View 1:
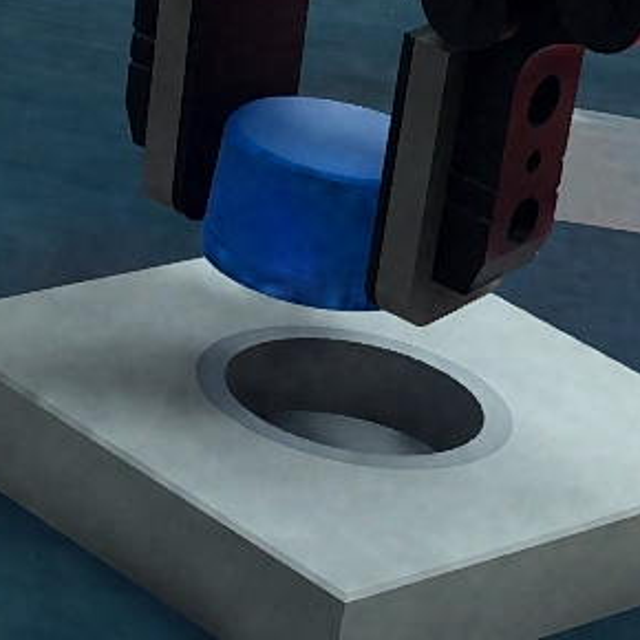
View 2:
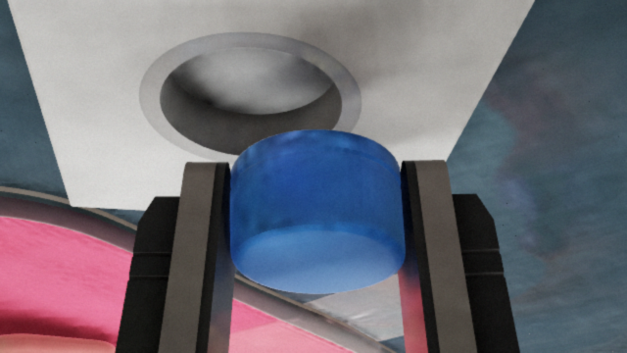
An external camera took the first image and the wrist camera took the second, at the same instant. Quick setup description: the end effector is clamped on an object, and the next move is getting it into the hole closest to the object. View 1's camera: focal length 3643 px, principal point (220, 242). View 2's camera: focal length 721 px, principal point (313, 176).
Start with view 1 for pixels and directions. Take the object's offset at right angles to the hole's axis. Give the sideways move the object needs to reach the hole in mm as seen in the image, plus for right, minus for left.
+7.8 mm
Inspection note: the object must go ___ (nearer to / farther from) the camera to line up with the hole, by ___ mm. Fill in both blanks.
Nearer to, 8.9 mm
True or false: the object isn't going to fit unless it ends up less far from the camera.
True
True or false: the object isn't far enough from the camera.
False
